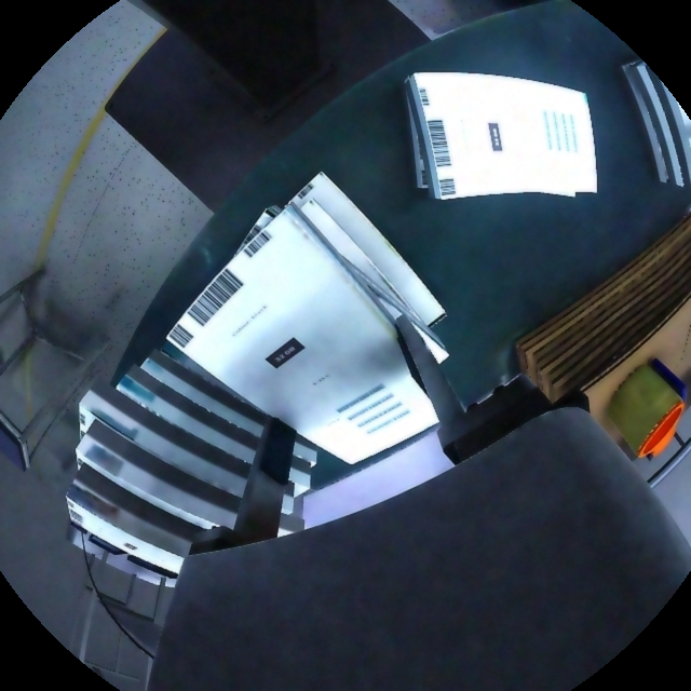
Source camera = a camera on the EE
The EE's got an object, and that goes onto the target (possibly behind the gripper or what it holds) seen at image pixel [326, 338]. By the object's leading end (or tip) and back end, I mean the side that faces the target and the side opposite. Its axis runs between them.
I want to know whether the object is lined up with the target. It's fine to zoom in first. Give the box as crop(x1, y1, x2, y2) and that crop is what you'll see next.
crop(140, 100, 530, 490)
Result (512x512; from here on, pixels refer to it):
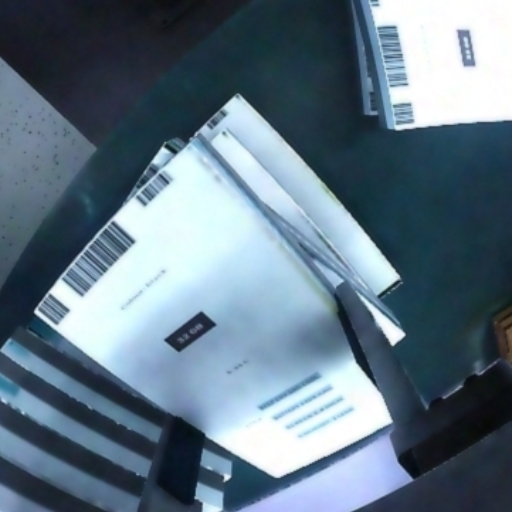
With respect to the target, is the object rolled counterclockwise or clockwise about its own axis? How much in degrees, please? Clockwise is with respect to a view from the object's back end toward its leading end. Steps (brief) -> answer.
Across its leading end, its midline runs from (179, 378) to (327, 278)
Matched to the target, that would run from (193, 387) to (314, 265)
So it's rolled about 11° clockwise
Final answer: 11° clockwise
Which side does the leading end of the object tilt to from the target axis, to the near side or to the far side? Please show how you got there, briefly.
Leading end at (246, 333)
20 mm back along its center line: (246, 364)
If it were straight, that would be at (246, 361)
The difference has a component of 2.7 px to the far side
At about 1.93 px/mm, that's 2.7 / 1.93 = 1.4 mm
Its back end leans asin(1.4 / 20) = 4° that way, so its leading end points to the near side
Final answer: Near side
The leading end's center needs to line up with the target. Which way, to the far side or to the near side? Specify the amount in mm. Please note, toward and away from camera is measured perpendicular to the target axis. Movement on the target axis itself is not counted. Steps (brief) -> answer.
Leading end at (246, 333), target at (244, 312)
Gap along the axis ≈ 18.1 mm
Pushed straight on, it lands at (246, 312)
Its miss has a component of 0.2 px to the near side
Scale that way ≈ 1.76 px/mm
Offset = 0.2 / 1.76 = 0.1 mm
Final answer: 0.1 mm to the far side
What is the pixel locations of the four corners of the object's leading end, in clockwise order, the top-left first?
(200, 132), (402, 375), (273, 444), (56, 280)
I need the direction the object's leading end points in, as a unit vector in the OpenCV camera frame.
[-0.06, -0.59, 0.80]
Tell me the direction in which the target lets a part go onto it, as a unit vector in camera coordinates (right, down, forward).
[-0.05, -0.54, 0.84]
